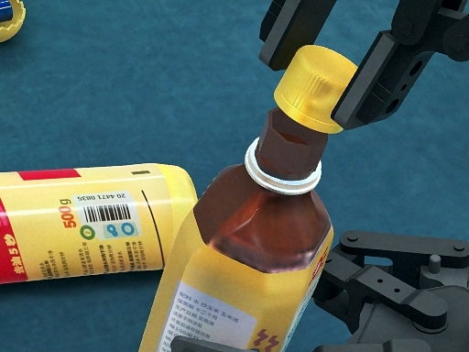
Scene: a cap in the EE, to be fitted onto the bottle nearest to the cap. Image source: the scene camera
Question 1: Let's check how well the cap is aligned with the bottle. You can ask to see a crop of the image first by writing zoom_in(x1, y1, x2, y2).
zoom_in(250, 50, 380, 180)
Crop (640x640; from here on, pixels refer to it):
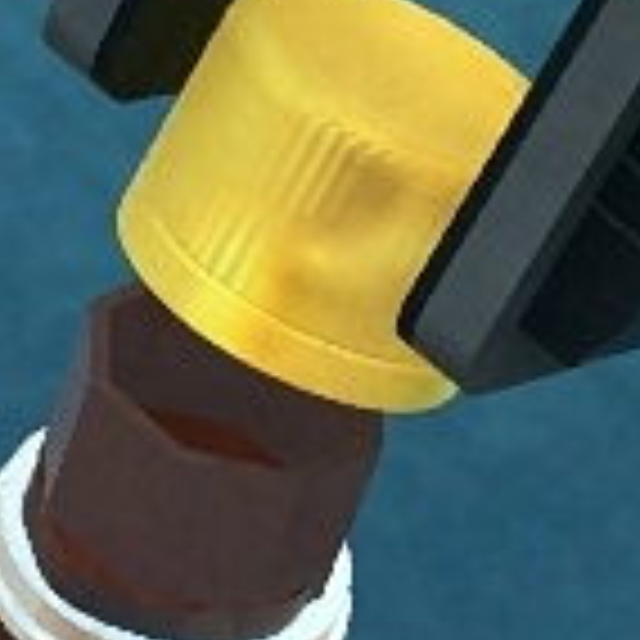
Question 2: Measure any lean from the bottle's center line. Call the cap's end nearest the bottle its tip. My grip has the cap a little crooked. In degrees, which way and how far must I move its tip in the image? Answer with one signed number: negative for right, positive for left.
-7°
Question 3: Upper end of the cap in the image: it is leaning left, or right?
right
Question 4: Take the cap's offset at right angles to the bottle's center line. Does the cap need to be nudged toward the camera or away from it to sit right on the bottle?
Toward it
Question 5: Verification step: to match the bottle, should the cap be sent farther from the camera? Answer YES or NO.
NO
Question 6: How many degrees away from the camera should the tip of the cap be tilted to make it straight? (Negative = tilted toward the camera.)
14°
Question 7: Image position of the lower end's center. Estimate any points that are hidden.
(283, 290)
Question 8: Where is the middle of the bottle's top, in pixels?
(239, 371)
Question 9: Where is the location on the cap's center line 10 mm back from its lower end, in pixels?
(345, 180)
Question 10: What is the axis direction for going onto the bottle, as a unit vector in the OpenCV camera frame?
[-0.24, 0.70, 0.67]
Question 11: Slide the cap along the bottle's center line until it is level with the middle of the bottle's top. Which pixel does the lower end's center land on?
(257, 357)
